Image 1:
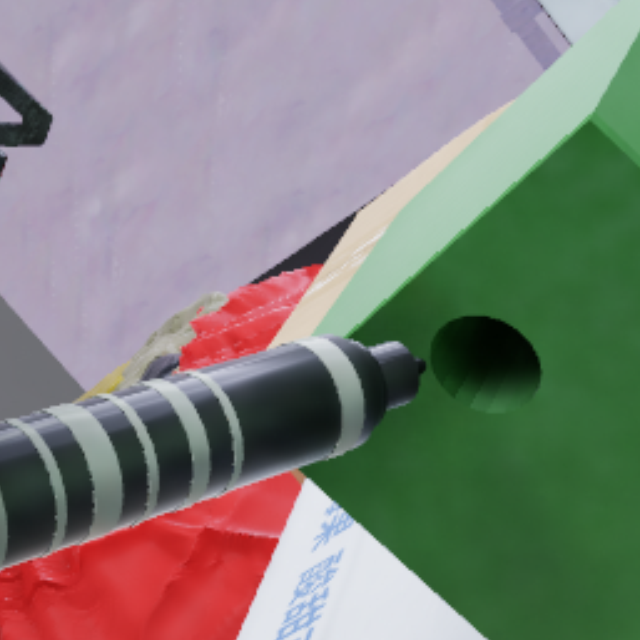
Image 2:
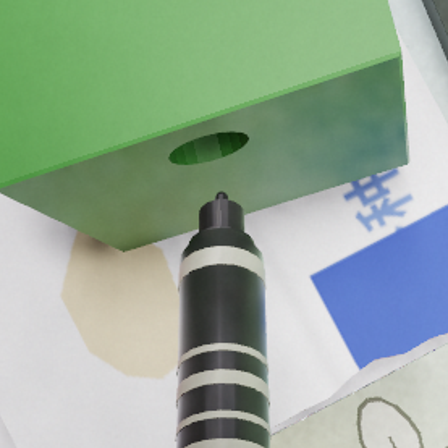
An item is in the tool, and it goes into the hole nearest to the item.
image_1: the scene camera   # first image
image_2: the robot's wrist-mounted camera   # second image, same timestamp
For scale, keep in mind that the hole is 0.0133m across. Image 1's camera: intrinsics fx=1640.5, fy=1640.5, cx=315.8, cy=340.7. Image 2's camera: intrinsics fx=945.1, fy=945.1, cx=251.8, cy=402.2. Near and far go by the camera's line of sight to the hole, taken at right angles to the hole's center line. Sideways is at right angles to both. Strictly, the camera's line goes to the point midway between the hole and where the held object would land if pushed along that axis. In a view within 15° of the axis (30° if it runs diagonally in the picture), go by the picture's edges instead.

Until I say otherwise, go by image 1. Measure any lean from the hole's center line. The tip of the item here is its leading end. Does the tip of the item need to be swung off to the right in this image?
No.

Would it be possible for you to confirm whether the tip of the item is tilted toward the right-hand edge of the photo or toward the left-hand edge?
It is tilted toward the right-hand edge.

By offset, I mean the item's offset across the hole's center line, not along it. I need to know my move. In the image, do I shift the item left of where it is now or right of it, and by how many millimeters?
Right of it, 6.0 mm

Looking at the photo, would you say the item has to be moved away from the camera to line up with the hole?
Yes

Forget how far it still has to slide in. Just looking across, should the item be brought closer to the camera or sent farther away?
farther away

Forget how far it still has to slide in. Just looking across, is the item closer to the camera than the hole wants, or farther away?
closer
